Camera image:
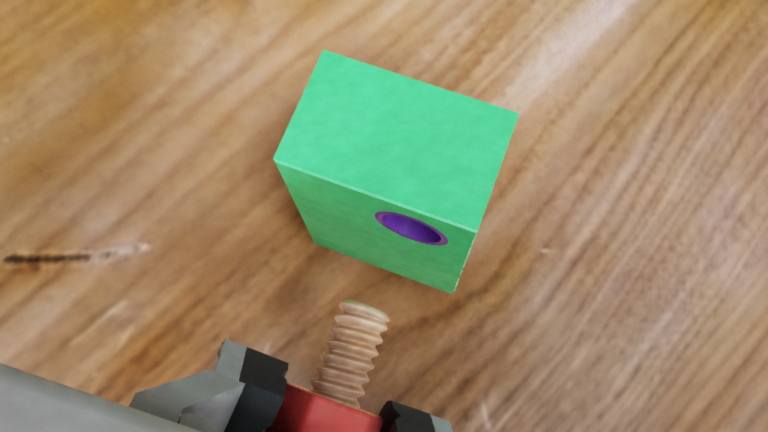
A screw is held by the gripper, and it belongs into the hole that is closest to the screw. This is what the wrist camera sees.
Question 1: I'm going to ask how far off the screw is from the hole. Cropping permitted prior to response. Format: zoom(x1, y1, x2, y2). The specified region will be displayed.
zoom(220, 52, 600, 432)
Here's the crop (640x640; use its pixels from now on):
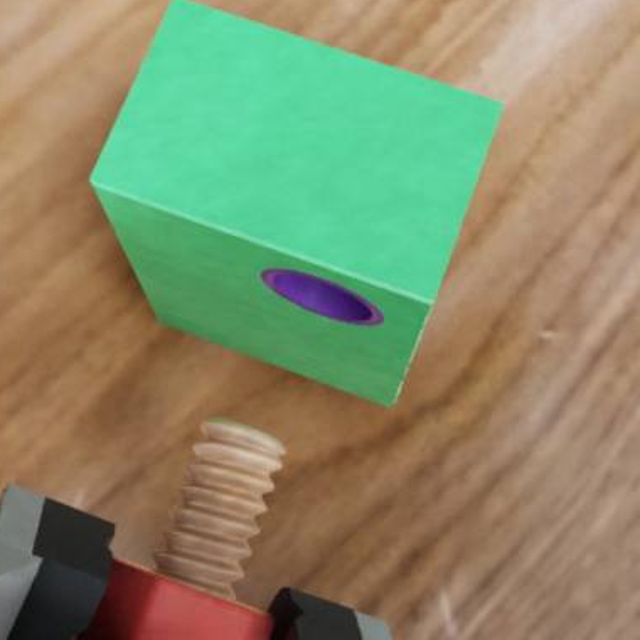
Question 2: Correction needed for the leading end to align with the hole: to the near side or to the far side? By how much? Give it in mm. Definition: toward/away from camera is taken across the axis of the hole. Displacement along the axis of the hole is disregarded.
near side, 2.7 mm
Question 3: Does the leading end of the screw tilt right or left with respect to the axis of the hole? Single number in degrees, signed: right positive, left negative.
-1
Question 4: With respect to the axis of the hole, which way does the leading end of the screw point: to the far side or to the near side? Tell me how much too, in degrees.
near side, 1°
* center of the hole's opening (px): (321, 298)
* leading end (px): (246, 430)
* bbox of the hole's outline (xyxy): [272, 274, 372, 320]
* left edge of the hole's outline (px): (272, 278)
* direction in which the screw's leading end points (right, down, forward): [0.34, -0.91, 0.25]
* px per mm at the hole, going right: 7.3
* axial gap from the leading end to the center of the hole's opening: 20.4 mm
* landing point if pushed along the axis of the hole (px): (299, 295)
